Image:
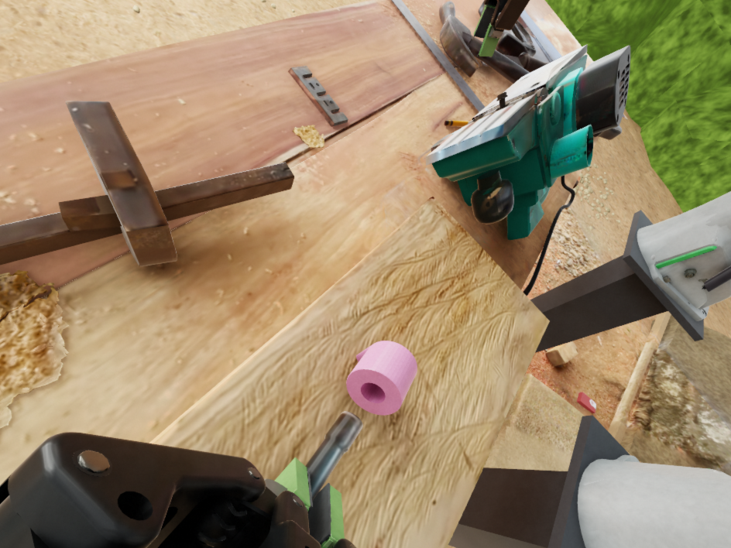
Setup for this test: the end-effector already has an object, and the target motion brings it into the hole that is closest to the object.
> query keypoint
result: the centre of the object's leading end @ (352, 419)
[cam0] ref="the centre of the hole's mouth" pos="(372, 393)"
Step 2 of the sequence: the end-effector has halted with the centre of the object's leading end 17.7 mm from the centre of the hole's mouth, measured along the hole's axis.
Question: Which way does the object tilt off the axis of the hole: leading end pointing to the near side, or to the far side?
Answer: near side
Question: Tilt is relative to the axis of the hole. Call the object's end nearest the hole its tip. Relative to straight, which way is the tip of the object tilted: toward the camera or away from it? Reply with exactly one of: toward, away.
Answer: toward
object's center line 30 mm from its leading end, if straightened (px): (326, 461)
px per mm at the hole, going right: 1.7
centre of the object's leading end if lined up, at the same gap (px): (360, 413)
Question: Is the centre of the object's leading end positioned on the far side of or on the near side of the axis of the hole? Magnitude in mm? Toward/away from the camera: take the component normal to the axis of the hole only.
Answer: far side, 8.4 mm
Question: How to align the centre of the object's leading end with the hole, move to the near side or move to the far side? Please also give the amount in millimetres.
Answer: near side, 8.4 mm
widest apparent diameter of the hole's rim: 27 px
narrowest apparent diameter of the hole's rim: 18 px
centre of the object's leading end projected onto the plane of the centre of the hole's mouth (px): (365, 399)
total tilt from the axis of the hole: 10.2°
